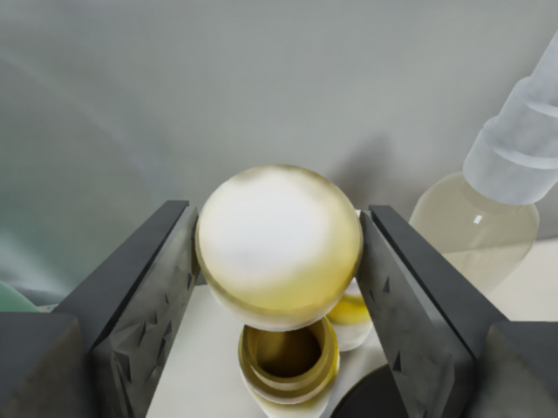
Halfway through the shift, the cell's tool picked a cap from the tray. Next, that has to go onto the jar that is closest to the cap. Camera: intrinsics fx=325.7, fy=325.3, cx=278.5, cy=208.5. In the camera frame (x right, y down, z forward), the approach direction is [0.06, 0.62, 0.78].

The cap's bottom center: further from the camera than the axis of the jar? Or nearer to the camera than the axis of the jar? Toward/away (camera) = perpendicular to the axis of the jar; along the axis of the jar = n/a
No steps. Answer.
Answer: Further
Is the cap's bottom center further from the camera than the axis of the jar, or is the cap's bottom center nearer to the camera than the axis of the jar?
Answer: Further
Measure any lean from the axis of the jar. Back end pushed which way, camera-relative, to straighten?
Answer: Away from the camera.
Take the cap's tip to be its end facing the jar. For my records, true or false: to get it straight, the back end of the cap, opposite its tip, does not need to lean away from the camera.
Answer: False
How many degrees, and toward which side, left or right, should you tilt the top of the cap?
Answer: 4 degrees, left
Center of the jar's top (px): (285, 334)
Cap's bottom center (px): (277, 256)
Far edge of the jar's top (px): (280, 293)
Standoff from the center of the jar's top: 37.2 mm
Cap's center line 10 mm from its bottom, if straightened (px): (274, 231)
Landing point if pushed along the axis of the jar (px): (285, 317)
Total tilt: 10 deg
